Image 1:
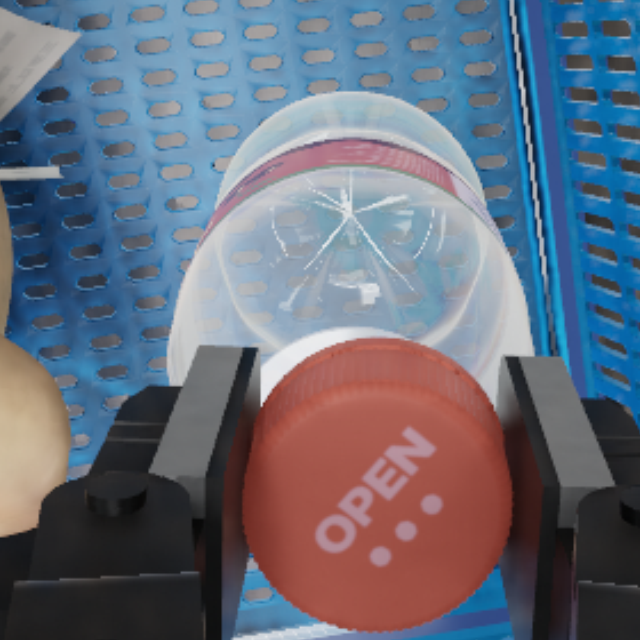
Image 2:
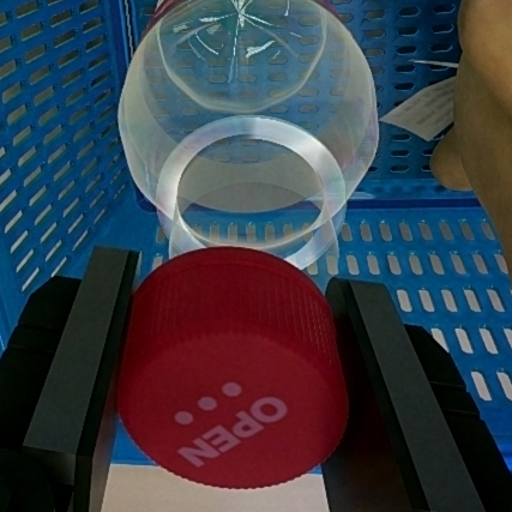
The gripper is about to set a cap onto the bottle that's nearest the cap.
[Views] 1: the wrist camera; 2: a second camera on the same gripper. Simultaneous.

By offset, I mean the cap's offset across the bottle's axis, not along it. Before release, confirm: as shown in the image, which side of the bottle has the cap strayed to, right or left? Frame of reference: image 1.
Right

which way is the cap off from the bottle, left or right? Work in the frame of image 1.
right

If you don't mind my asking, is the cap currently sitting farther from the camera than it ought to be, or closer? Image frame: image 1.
closer

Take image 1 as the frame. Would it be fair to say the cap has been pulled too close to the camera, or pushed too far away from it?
pulled

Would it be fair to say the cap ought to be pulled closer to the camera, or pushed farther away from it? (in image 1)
pushed
